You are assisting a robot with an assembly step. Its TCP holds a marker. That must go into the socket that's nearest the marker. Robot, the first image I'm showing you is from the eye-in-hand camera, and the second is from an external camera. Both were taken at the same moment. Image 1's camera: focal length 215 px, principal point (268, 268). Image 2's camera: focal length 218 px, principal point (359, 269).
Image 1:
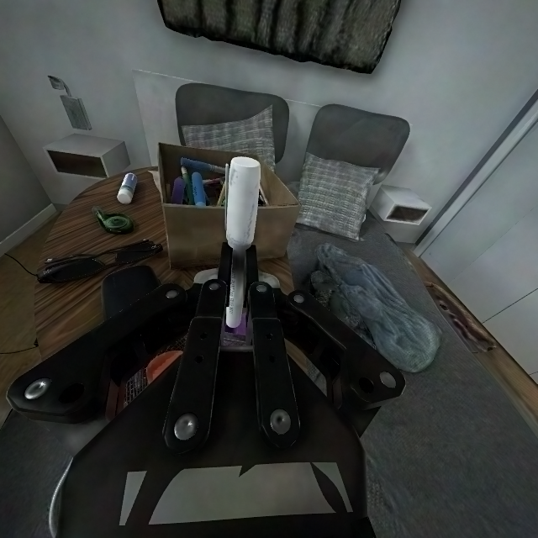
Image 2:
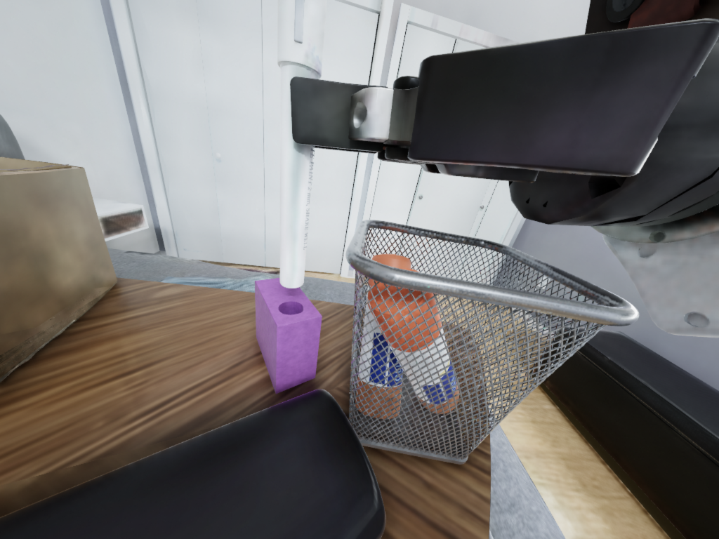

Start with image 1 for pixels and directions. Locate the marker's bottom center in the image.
(233, 321)
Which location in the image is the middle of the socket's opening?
(230, 331)
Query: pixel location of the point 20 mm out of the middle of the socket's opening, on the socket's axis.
(232, 320)
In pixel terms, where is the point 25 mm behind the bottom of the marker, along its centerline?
(234, 306)
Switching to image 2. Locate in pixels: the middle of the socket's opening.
(291, 307)
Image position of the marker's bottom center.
(291, 283)
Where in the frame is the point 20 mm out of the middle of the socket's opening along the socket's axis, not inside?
(292, 279)
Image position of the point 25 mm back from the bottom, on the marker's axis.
(293, 244)
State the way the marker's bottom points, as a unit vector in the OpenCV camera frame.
[-0.17, 0.89, 0.43]
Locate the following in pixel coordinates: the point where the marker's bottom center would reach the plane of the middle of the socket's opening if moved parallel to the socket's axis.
(290, 306)
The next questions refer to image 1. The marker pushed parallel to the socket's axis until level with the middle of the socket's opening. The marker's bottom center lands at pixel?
(231, 330)
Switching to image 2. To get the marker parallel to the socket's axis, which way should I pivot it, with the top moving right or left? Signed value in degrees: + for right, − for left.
0
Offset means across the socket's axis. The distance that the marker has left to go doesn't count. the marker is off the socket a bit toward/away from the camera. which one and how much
away, 1.6 mm
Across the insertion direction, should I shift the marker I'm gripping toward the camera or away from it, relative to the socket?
I should shift it toward the camera.
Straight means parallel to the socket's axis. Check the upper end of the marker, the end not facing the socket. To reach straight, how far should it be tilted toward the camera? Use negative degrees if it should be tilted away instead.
-3°
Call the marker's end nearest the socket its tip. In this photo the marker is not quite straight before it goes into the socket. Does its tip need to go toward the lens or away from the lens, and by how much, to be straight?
Toward the lens, 3°
